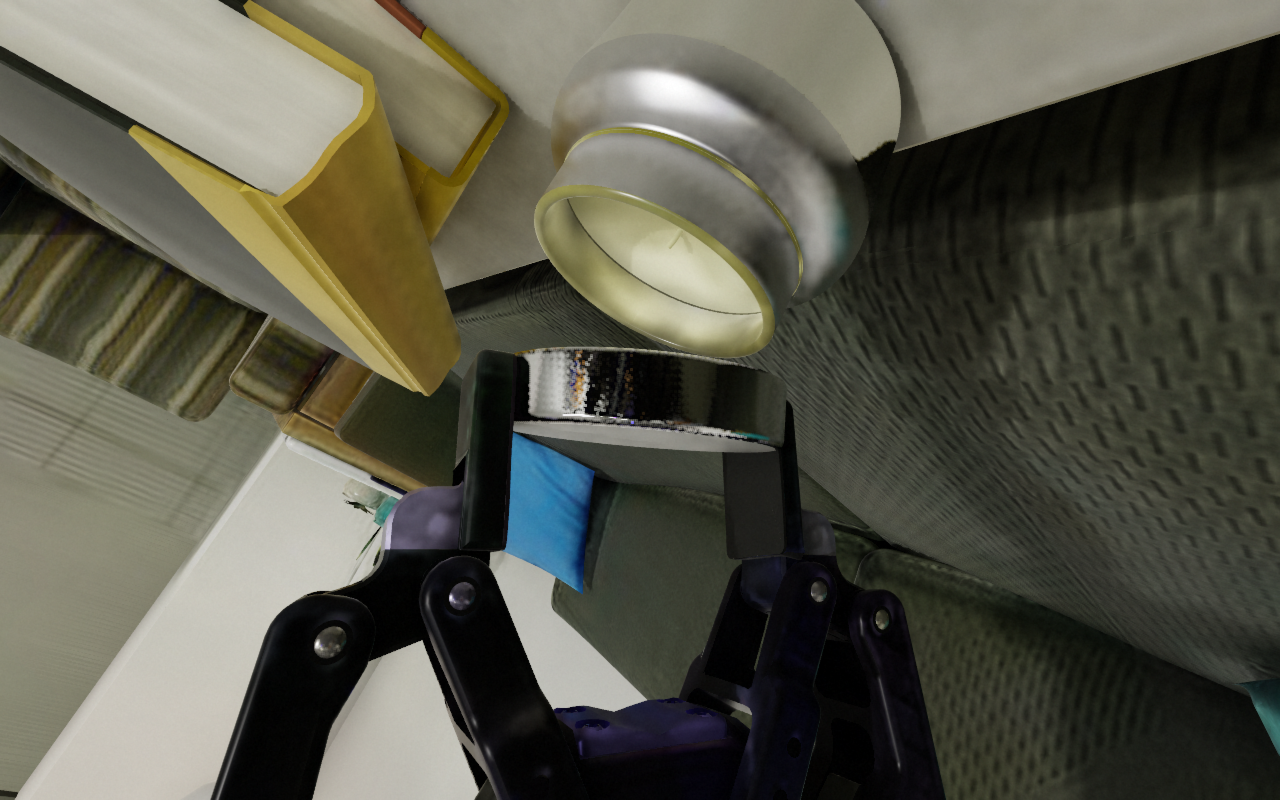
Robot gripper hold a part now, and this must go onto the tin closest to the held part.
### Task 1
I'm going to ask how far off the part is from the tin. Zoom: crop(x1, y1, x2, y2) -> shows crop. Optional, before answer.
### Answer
crop(430, 100, 990, 660)
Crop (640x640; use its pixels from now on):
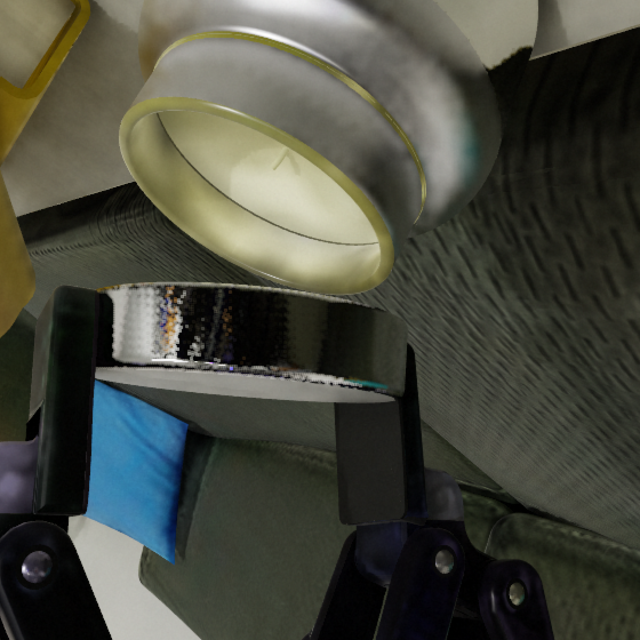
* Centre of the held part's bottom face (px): (243, 319)
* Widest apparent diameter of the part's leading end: 328 px
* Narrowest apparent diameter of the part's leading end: 57 px
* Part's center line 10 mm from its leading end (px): (239, 369)
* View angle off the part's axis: 80°
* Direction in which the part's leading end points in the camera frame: [0.08, -0.99, 0.13]
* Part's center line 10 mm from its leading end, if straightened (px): (220, 363)

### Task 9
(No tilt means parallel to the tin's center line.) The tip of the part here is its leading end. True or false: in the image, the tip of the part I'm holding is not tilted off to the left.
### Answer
False

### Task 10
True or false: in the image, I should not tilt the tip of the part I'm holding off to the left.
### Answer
True

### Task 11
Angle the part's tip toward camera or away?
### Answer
away

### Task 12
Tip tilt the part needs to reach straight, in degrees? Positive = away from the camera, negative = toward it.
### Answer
+5°

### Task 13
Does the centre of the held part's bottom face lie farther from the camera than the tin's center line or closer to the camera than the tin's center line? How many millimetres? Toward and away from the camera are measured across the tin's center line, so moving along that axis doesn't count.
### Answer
Farther, 3 mm

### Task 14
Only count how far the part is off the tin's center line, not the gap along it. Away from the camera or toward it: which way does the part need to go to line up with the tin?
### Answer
toward
